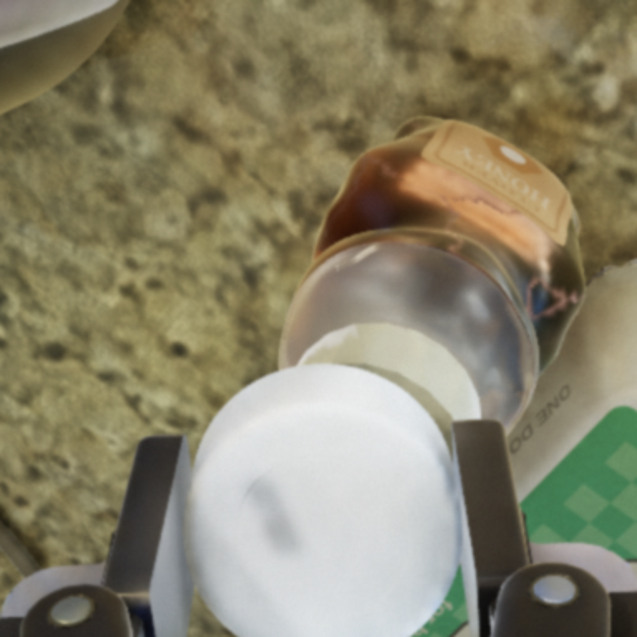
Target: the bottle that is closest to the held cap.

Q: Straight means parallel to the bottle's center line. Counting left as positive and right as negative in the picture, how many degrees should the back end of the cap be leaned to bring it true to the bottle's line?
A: 9°
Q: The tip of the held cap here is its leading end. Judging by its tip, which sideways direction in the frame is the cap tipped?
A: Left
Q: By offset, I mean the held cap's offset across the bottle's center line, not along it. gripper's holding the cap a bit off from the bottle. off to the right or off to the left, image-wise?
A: to the left
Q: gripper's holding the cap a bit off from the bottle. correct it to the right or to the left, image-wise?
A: to the right
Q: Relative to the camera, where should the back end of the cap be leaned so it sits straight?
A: Away from the camera
